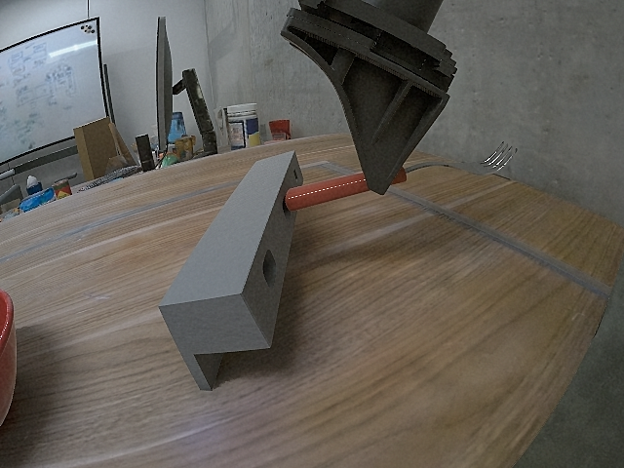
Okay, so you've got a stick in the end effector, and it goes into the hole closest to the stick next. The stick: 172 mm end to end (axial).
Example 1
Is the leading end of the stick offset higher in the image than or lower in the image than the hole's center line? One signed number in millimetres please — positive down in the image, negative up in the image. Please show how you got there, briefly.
Leading end at [286, 201], hole at [286, 208]
Gap along the axis ≈ 0.5 mm
Pushed straight in, it lands at [286, 201]
Its miss has a component of 6.8 px up in the image
Scale that way ≈ 1.4 px/mm
Offset = 6.8 / 1.4 = 4.9 mm
Answer: -4.9
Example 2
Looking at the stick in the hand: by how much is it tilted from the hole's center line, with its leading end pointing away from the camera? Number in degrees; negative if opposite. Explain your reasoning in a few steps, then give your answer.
If it were straight, the stick would be seen about 77° from end-on
It's seen about 77° from end-on
Its rear end leans 77 - 77 = 0°
Answer: 0
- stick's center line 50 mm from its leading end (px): [354, 184]
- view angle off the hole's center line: 77 degrees
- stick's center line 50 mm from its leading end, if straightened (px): [354, 184]
